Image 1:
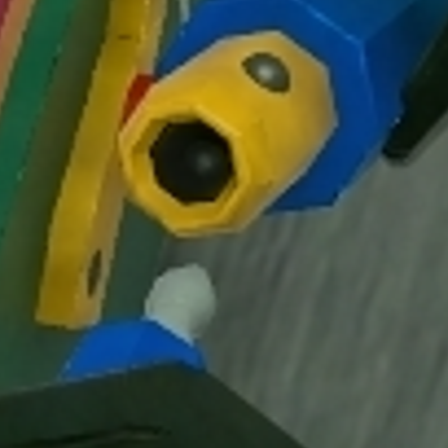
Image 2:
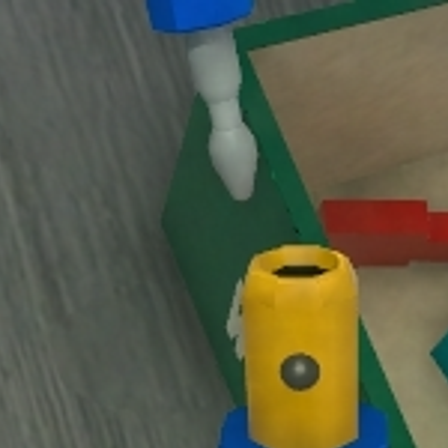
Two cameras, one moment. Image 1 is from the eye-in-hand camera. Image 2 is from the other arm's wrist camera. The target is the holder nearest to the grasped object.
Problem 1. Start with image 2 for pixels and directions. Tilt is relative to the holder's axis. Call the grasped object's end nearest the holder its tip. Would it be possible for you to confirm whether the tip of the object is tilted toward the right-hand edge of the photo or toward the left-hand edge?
It is tilted toward the right-hand edge.
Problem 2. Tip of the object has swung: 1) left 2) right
2
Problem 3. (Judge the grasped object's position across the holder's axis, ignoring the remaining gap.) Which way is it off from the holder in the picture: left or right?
Left
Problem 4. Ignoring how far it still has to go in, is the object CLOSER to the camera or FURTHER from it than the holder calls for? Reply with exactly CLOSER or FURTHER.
FURTHER
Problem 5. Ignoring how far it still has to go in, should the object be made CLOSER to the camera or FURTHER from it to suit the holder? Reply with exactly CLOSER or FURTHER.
CLOSER
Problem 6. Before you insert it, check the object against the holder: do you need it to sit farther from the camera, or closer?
Closer
